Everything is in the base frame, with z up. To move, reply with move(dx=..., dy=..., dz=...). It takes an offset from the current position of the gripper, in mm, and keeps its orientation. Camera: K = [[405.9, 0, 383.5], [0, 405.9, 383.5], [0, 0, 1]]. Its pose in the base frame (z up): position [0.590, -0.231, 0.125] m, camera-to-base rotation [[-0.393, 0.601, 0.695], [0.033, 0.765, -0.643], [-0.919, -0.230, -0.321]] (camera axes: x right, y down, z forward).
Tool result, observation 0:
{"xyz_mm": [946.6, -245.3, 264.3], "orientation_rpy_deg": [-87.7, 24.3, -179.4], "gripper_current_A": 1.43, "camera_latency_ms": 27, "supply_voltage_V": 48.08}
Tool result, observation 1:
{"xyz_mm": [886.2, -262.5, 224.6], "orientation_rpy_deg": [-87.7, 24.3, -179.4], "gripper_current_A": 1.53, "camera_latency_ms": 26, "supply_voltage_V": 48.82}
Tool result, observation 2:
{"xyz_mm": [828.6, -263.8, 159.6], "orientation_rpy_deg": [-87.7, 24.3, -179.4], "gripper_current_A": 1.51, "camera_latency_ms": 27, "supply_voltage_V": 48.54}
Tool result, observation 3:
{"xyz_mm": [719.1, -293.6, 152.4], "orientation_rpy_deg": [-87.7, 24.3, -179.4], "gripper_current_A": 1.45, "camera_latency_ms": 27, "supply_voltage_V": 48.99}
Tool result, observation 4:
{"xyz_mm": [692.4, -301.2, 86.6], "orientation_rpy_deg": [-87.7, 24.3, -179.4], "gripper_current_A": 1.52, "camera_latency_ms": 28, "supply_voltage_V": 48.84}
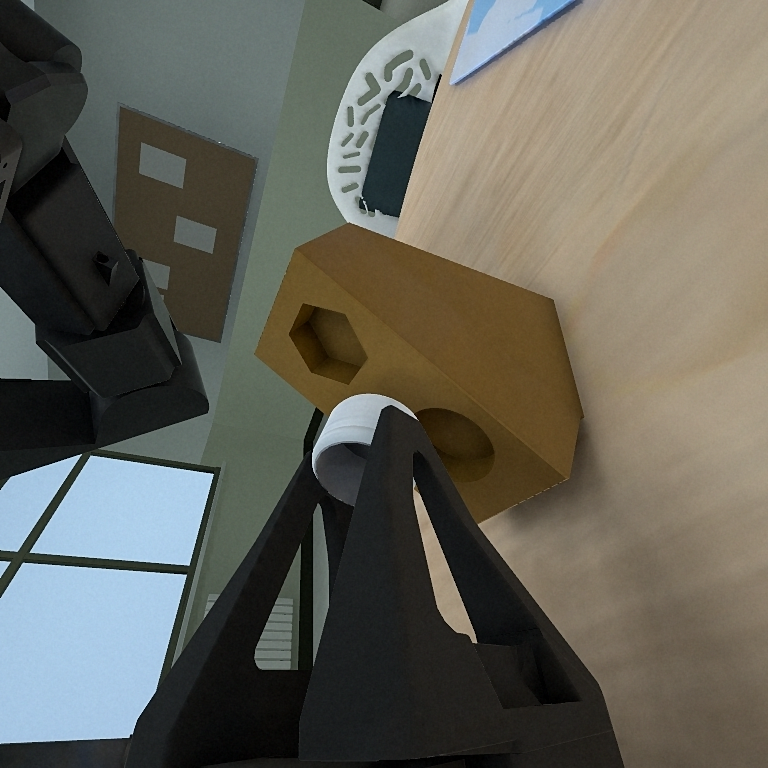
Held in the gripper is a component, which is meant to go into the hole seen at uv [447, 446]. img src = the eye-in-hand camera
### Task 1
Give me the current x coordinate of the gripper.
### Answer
692.4 mm
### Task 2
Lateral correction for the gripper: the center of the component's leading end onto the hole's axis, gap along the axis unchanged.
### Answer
move(dx=2.9, dy=12.8, dz=-20.7)
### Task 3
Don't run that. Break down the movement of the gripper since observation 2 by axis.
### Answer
[-136.2, -37.4, -73.0]
